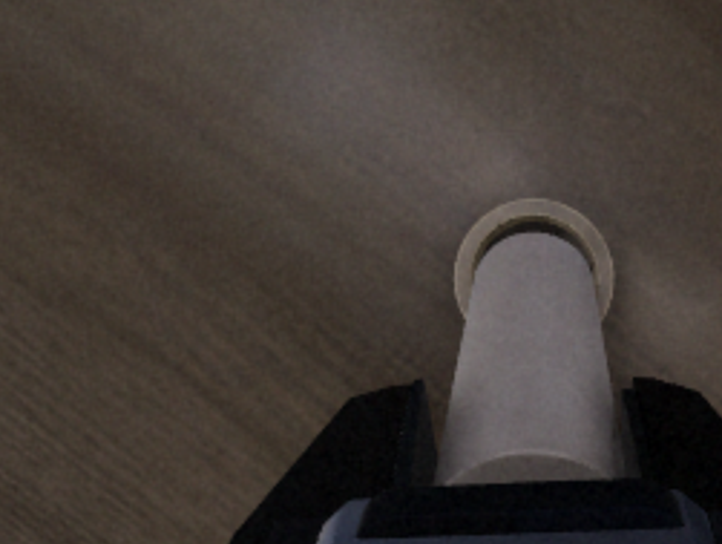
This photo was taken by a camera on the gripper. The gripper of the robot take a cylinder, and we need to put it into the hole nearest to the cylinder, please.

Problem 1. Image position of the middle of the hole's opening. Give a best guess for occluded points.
(534, 279)

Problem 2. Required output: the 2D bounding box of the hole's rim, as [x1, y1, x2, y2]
[469, 214, 598, 343]

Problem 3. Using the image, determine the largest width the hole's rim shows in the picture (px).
130 px

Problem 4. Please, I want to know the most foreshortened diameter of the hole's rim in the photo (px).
128 px

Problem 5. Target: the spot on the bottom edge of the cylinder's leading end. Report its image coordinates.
(534, 343)

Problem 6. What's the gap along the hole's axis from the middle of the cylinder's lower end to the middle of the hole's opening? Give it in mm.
Can't tell exactly when looking along the axis: roughly 0 to 13 mm. A look from the side would settle it.

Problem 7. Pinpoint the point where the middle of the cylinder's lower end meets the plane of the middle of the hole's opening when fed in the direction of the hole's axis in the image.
(534, 289)

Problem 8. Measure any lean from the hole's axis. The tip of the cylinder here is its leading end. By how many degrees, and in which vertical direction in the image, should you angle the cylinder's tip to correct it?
23° down

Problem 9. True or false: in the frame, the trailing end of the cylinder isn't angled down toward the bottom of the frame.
False

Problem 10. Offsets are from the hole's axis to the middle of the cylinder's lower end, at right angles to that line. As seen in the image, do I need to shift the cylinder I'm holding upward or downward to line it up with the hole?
upward

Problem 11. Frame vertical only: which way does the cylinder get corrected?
Toward the top

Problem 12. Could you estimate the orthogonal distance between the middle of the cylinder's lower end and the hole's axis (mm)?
2.6 mm

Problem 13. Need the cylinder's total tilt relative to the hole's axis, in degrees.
23°
